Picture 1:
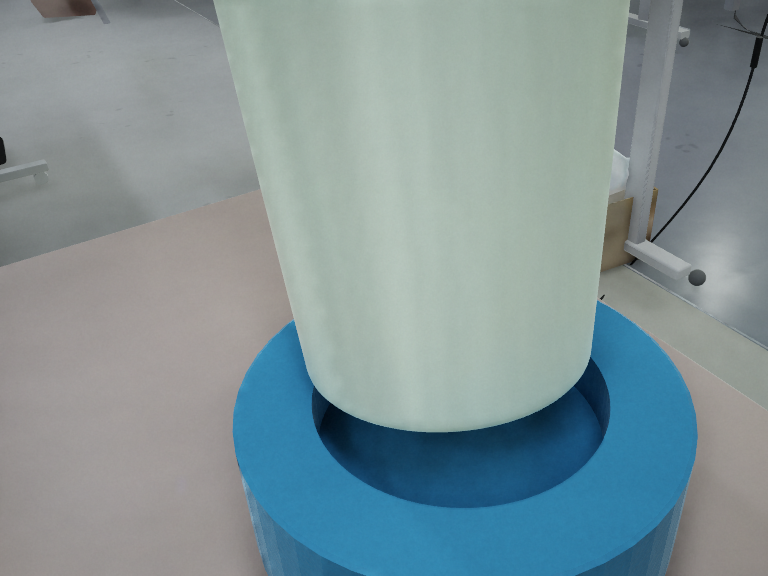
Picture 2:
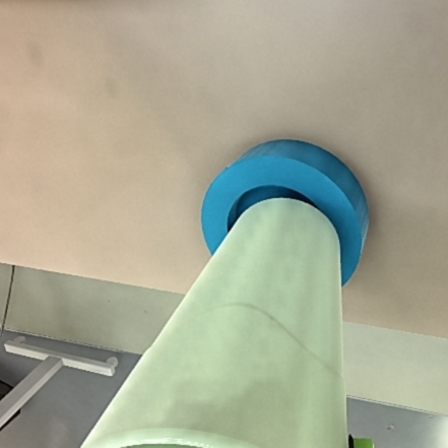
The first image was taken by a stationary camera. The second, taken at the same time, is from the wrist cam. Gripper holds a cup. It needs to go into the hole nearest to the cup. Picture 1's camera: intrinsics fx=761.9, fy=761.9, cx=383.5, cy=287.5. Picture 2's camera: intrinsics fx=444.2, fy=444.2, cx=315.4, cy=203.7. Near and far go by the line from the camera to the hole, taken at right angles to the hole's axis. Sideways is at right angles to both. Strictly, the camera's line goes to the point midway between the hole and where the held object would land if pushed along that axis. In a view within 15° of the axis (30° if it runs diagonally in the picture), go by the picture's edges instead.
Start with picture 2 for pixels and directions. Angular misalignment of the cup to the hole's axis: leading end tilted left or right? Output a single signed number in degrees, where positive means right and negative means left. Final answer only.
-8

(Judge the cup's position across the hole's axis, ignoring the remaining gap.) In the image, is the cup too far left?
No
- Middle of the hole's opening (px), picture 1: (458, 389)
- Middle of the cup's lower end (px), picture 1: (447, 350)
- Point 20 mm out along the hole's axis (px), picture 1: (457, 322)
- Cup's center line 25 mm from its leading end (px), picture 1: (439, 255)
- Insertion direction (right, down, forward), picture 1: [0.06, 0.82, 0.56]
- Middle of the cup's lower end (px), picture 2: (285, 244)
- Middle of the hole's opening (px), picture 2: (278, 235)
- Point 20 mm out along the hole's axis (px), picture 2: (267, 252)
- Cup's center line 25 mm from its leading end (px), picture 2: (279, 268)
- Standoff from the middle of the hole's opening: 6.3 mm
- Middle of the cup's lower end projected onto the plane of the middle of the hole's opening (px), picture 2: (288, 239)
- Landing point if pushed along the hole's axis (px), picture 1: (447, 370)

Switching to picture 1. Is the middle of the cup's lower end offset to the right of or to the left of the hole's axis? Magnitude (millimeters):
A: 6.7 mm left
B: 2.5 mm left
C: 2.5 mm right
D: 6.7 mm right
B

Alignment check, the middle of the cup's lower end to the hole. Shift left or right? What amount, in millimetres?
2.5 mm right

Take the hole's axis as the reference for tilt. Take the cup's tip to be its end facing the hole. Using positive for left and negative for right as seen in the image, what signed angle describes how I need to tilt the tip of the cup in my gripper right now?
3°

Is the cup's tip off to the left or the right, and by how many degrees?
The right, 3°
